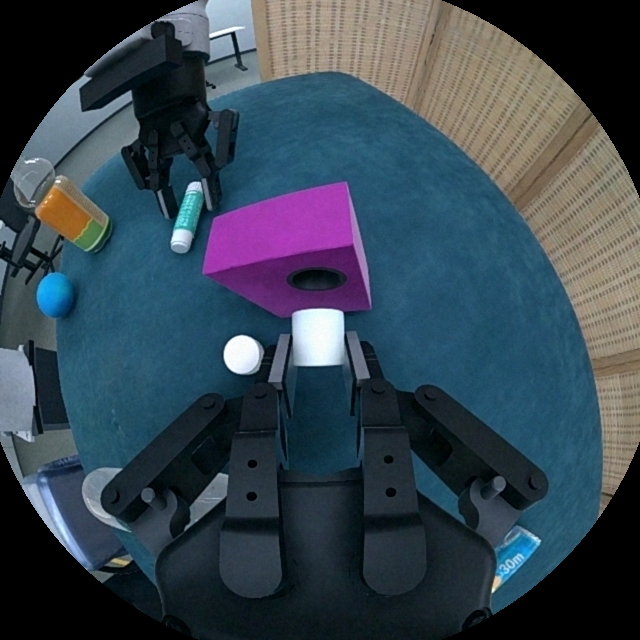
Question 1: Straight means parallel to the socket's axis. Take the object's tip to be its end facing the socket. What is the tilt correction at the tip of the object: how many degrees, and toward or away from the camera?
4° away from the camera

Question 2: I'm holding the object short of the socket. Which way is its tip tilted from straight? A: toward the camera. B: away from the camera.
A
